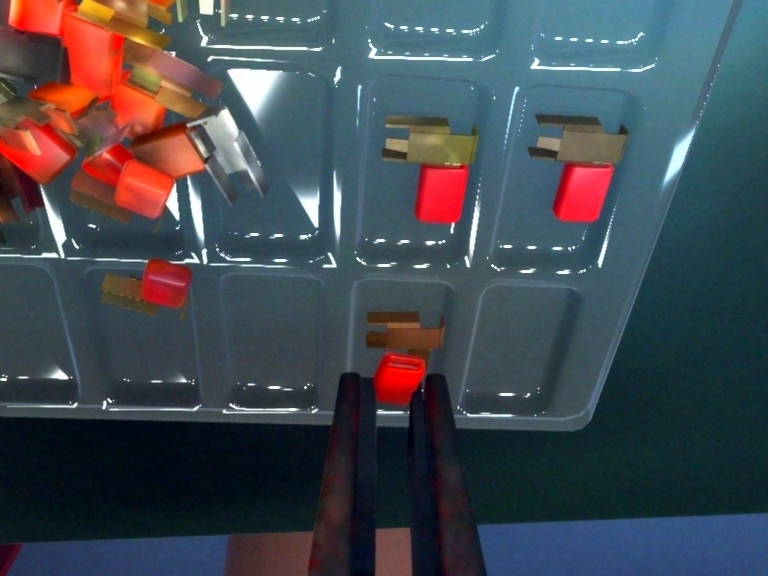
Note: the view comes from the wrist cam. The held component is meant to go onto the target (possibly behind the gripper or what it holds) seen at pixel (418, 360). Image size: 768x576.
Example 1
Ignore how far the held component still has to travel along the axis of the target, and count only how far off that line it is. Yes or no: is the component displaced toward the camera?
Yes
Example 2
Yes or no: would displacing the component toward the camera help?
No
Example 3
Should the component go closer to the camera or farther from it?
Farther
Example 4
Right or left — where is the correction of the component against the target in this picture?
Right
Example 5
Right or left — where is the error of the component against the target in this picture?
Left
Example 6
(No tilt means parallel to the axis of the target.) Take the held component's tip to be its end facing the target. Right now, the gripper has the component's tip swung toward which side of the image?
Right
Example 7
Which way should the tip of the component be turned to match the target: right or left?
Left
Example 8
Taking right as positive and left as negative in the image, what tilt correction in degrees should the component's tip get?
-3°
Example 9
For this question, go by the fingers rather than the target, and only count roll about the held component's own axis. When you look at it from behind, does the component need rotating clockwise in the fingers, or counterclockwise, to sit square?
counterclockwise
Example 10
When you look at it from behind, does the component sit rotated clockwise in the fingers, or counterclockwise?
clockwise
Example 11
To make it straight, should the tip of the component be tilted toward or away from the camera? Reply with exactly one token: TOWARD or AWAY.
AWAY
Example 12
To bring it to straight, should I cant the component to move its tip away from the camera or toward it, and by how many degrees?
Tip away from the camera, 10°
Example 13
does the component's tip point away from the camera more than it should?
no
